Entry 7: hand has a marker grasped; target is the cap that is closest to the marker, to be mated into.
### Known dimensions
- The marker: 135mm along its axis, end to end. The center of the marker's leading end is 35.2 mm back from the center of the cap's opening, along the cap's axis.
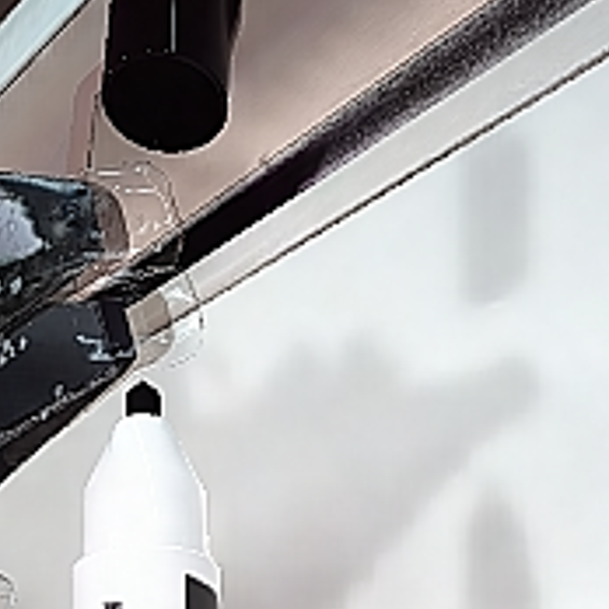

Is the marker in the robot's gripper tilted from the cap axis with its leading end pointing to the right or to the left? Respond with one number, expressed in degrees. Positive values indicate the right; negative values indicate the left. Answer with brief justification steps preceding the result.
Leading end at (142,379)
20 mm back along its center line: (146,546)
If it were straight, that would be at (129,545)
The difference has a component of 16.8 px to the right
At about 9.36 px/mm, that's 16.8 / 9.36 = 1.8 mm
Its rear end leans asin(1.8 / 20) = 5° that way, so its leading end points to the left
=> -5
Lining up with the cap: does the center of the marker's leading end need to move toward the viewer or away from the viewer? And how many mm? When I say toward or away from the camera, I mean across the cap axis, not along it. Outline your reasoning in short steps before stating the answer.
Leading end at (142,379), cap at (164,105)
Gap along the axis ≈ 35.2 mm
Pushed straight in, it lands at (163,119)
Its miss has a component of 14.0 px away from the viewer
Scale that way ≈ 6.61 px/mm
Offset = 14.0 / 6.61 = 2.1 mm
=> 2.1 mm toward
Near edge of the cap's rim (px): (168,57)
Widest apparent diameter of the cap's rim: 116 px
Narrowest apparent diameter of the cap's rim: 90 px
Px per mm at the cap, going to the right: 8.5
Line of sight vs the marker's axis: 59°
